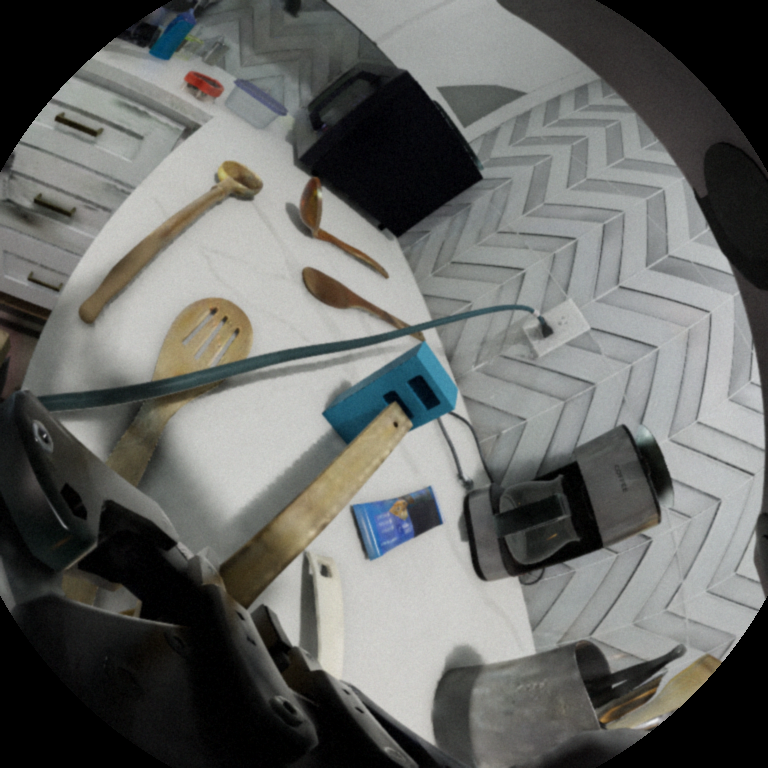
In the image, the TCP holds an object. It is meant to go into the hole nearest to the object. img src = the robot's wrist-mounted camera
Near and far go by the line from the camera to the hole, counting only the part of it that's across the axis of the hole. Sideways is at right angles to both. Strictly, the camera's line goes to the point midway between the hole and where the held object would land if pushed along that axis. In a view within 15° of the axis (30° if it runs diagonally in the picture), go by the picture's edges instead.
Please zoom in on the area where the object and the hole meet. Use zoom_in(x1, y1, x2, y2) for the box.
zoom_in(340, 360, 470, 490)
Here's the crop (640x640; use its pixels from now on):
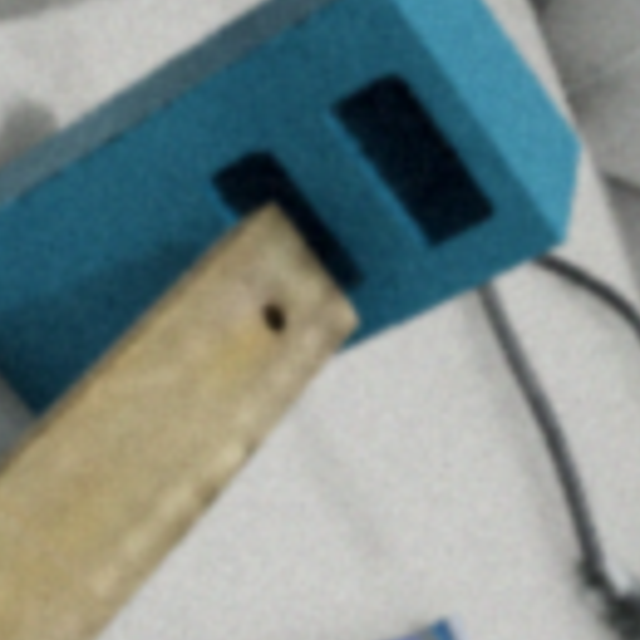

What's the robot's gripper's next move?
Swing the object's tail end 11° right, pivoting on its leading end. Turn it 5° clockwise, as seen from its tail end. Move the object 5.2 mm left. Then push it straight in.
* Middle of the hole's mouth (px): (282, 232)
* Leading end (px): (299, 270)
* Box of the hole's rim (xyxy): [195, 143, 368, 316]
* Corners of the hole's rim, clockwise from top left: (195, 184), (265, 143), (368, 281), (297, 316)
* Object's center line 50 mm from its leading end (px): (144, 433)
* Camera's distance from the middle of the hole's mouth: 24.4 cm
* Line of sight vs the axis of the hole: 33°
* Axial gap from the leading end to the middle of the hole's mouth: 6.3 mm
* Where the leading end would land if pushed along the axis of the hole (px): (308, 250)
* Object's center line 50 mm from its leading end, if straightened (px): (209, 460)
